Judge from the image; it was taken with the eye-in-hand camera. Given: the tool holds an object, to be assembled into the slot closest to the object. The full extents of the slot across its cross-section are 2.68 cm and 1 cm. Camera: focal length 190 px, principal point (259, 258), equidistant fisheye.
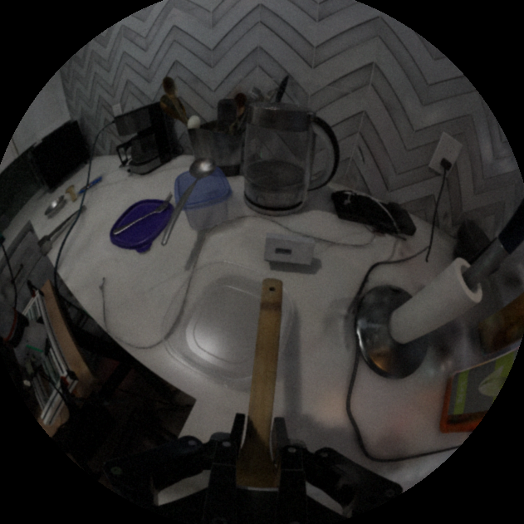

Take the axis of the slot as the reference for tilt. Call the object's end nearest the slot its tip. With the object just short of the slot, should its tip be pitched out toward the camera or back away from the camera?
Back away from the camera
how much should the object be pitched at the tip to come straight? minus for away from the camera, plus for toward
-12.2°
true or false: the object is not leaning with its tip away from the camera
true
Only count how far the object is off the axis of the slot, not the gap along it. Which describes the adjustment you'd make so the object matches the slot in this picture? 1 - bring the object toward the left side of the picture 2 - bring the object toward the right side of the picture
2
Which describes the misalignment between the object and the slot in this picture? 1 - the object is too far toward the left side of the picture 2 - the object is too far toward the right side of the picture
1
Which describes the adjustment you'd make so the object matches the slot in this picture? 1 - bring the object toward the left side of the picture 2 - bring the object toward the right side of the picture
2
